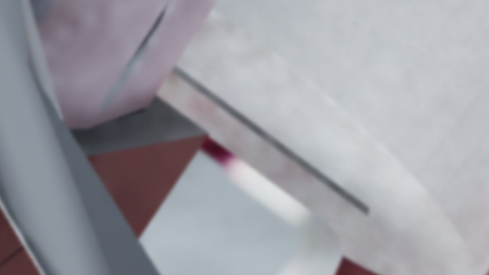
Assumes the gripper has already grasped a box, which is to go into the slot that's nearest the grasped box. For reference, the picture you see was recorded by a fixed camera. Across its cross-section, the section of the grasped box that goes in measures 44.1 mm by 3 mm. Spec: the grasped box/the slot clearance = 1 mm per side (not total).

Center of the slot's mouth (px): [252, 126]
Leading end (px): [244, 163]
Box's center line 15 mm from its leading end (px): [188, 238]
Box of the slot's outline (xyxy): [138, 38, 369, 216]
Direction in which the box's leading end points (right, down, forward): [0.60, -0.79, 0.12]
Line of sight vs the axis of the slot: 77°
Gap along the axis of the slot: 5.3 mm
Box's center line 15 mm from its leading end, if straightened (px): [187, 235]
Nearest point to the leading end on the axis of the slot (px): [232, 152]
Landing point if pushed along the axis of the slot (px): [265, 137]

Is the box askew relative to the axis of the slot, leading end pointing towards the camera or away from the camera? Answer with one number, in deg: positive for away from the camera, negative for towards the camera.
-6

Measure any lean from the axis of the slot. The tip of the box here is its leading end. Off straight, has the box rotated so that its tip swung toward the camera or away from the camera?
Toward the camera

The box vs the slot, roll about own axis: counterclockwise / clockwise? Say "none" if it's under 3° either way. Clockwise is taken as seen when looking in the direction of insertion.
none

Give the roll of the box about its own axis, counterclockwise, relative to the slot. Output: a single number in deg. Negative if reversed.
+2

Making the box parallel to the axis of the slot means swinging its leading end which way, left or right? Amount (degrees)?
Right, 1°

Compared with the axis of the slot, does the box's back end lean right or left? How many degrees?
Right, 1°

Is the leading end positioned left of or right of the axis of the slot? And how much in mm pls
Right, 2.6 mm
